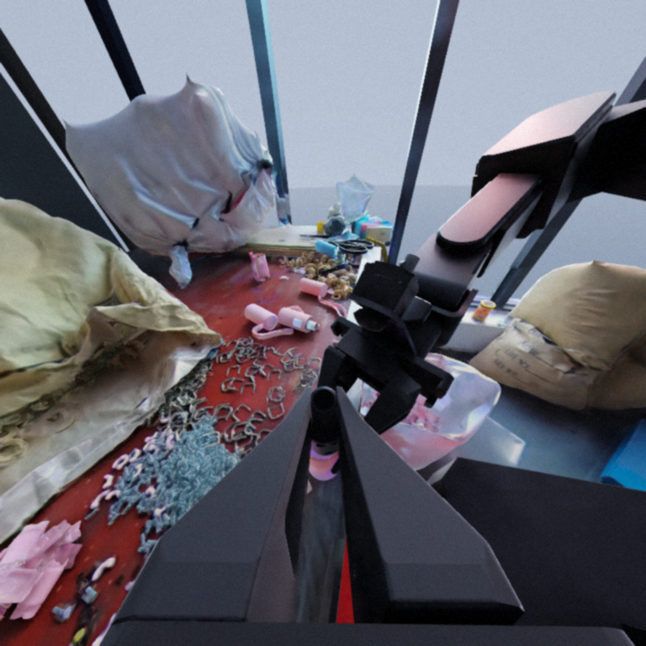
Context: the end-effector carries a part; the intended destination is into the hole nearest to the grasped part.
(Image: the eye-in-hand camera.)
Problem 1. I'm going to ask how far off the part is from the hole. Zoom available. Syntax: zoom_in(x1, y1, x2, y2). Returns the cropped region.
zoom_in(280, 350, 410, 480)
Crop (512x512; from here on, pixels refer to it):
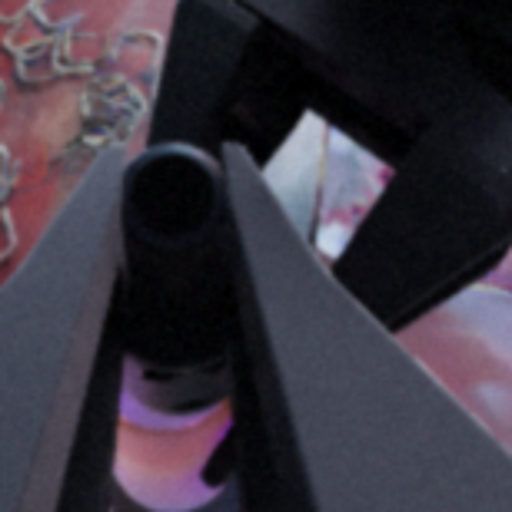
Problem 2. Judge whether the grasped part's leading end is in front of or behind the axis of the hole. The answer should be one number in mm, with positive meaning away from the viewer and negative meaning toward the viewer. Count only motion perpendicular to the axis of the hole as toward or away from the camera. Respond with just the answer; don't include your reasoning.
-1
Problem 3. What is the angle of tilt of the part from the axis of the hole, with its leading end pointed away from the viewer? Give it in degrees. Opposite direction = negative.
4
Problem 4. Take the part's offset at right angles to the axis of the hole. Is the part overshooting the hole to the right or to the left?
right
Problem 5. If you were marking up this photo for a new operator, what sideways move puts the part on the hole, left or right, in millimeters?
Left, 3 mm
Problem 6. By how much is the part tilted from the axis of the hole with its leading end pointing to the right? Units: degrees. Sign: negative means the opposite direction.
0
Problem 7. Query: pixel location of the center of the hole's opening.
[165, 337]
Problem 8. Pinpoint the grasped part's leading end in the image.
[178, 323]
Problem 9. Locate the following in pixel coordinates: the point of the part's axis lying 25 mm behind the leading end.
[175, 272]
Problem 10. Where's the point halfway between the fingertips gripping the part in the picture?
[174, 178]
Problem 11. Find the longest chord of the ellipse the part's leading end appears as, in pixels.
174
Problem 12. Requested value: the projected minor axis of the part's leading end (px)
156
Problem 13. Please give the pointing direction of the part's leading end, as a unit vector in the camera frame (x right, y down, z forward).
[0.02, 0.72, 0.70]
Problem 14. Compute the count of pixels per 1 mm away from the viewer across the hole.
6.0
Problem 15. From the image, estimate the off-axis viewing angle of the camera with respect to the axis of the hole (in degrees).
19
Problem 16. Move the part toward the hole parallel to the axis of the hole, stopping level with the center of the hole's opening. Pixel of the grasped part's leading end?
[179, 341]
